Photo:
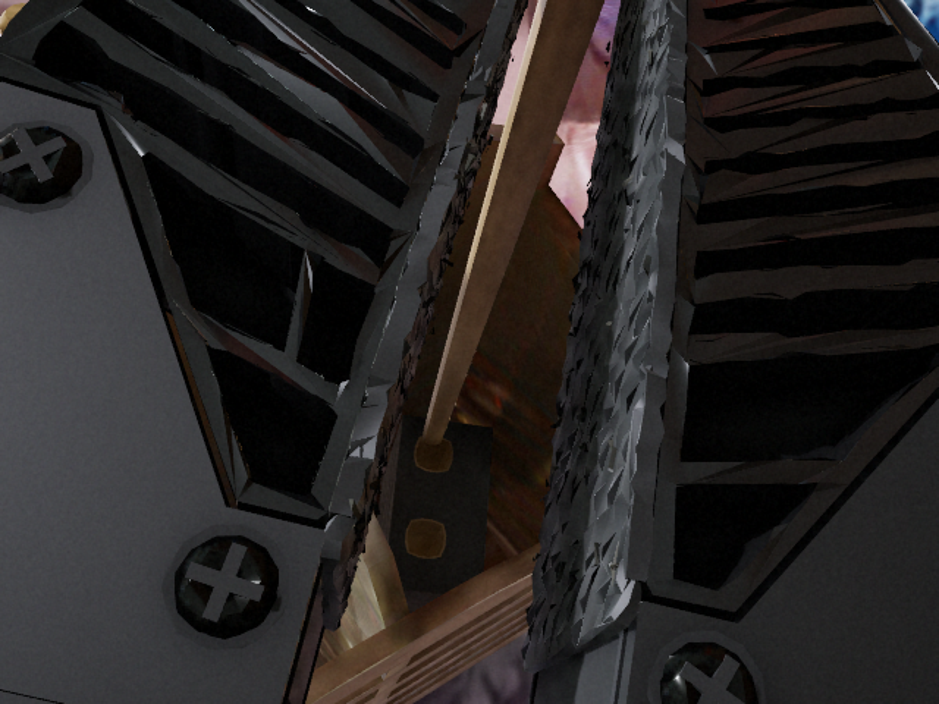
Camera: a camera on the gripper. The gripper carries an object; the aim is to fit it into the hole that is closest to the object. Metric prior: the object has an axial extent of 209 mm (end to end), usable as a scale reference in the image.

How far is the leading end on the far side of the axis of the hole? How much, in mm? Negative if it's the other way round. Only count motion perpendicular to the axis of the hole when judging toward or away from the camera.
3
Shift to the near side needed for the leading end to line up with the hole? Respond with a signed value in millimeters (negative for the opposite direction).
3
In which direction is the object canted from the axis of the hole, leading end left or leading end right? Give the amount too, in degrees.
1° right
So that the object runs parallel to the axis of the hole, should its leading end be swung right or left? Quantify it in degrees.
1° left
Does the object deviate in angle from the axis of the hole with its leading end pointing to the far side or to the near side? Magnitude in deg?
10° to the far side
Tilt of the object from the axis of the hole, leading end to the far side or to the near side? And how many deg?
10° to the far side
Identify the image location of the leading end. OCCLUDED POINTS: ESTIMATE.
[432, 436]
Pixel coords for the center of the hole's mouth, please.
[433, 453]
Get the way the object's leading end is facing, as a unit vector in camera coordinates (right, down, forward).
[-0.11, 0.32, 0.94]
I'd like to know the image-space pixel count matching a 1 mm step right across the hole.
3.8
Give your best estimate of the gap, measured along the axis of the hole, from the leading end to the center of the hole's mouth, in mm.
3
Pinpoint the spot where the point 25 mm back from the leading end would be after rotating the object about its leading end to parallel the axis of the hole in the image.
[449, 394]
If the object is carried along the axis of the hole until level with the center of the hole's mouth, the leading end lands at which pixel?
[430, 441]
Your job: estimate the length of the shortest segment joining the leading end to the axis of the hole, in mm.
4
